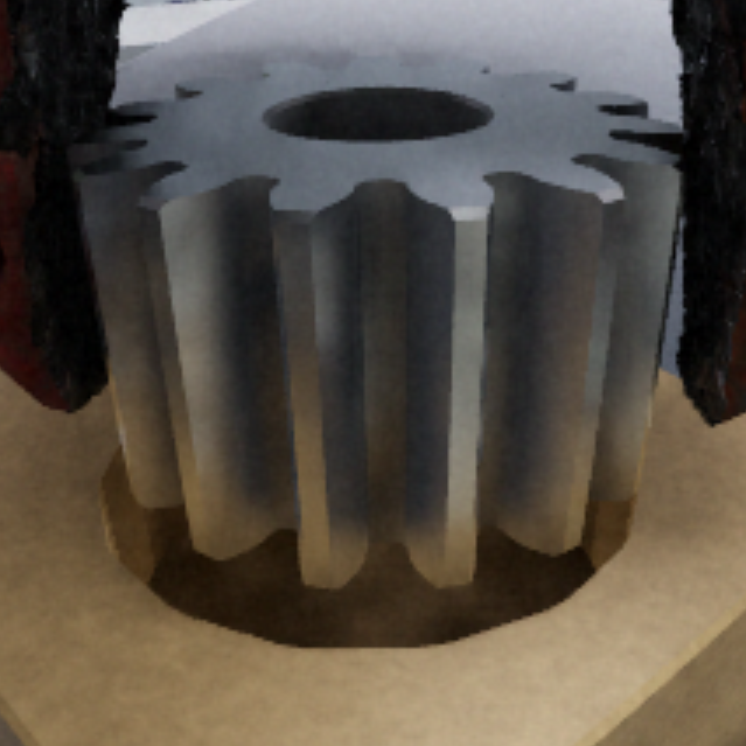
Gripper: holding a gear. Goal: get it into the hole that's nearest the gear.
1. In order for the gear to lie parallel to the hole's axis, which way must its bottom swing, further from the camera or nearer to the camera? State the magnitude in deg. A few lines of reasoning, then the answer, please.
Bottom at (384, 418)
20 mm back along its center line: (379, 182)
If it were straight, that would be at (377, 180)
The difference has a component of 1.7 px nearer to the camera
At about 4.04 px/mm, that's 1.7 / 4.04 = 0.4 mm
Its top leans asin(0.4 / 20) = 1° that way, so its bottom points further from the camera
=> nearer, 1°
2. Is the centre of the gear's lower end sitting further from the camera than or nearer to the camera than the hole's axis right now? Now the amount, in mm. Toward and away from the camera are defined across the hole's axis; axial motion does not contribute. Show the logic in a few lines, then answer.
Bottom at (384, 418), hole at (367, 460)
Gap along the axis ≈ 2.1 mm
Pushed straight in, it lands at (384, 440)
Its miss has a component of 19.6 px further from the camera
Scale that way ≈ 6.69 px/mm
Offset = 19.6 / 6.69 = 2.9 mm
=> further, 2.9 mm
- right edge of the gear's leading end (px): (640, 418)
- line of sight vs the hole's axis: 57°
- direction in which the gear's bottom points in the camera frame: [0.04, 0.72, 0.70]
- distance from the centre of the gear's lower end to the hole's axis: 3.3 mm
